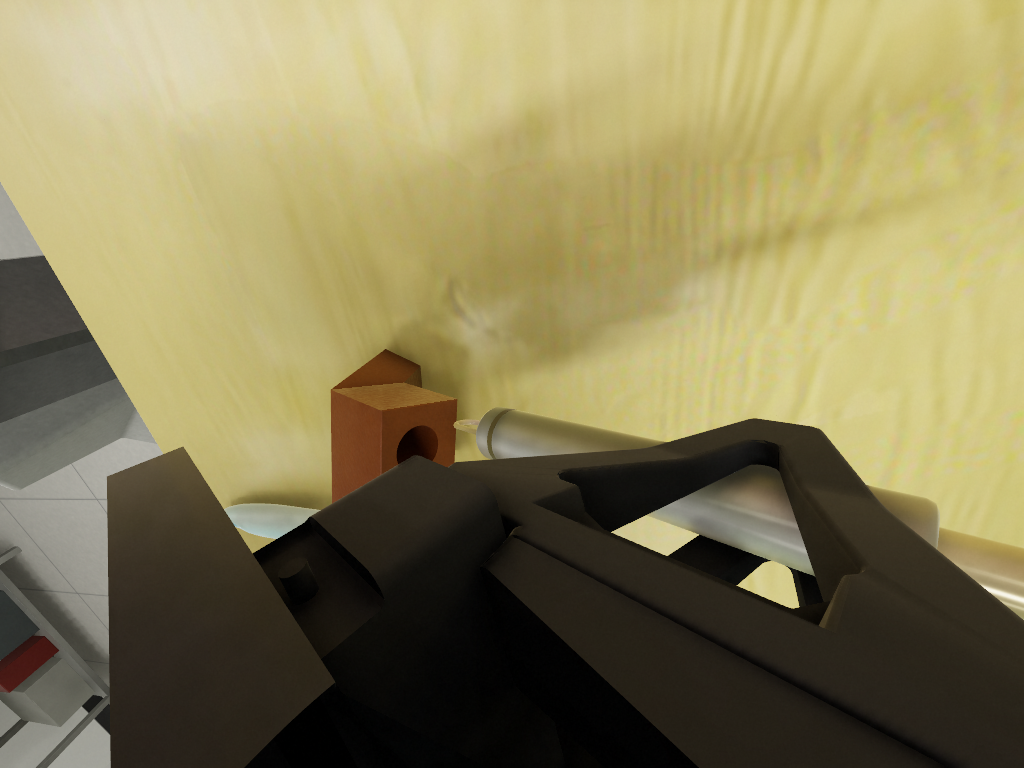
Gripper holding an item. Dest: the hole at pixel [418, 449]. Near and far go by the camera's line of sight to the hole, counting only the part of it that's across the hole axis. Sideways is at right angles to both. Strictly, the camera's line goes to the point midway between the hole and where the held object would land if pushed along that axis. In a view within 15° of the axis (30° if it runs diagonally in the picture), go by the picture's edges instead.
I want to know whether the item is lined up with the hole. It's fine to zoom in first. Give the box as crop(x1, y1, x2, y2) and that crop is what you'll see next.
crop(330, 330, 570, 570)
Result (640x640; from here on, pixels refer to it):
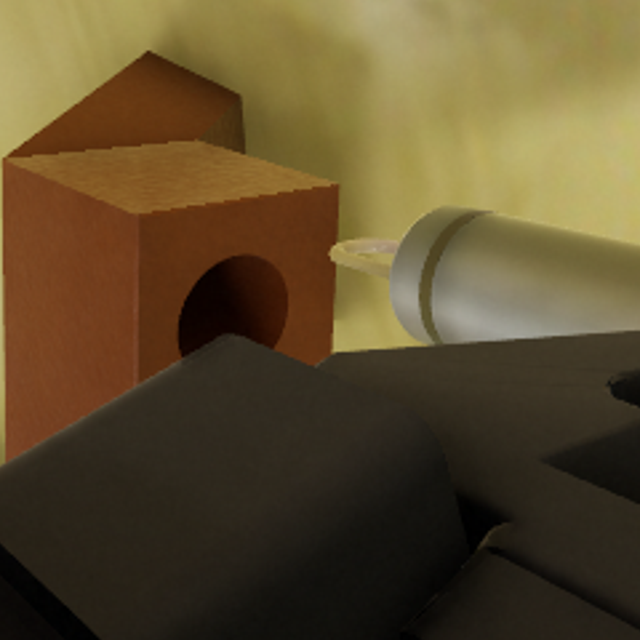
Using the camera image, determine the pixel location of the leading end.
(346, 246)
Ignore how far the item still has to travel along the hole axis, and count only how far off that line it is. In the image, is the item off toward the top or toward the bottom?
Top
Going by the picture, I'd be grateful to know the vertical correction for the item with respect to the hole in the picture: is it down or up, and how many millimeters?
Down, 16.4 mm
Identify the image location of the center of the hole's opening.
(235, 318)
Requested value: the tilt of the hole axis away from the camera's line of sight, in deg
40°
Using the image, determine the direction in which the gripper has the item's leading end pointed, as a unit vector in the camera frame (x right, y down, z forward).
[-0.70, -0.11, 0.71]
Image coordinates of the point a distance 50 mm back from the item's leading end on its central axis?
(608, 321)
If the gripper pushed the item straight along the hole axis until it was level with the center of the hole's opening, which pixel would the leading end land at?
(282, 222)
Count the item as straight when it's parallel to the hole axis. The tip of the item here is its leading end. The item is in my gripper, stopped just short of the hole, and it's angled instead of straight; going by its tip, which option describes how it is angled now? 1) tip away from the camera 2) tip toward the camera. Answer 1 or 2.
1
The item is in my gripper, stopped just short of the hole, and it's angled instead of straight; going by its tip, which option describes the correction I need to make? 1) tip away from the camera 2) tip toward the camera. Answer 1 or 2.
2
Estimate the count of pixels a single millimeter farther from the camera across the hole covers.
5.0
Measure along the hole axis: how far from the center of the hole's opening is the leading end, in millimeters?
15.5 mm
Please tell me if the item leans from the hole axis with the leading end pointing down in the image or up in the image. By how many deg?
down, 2°
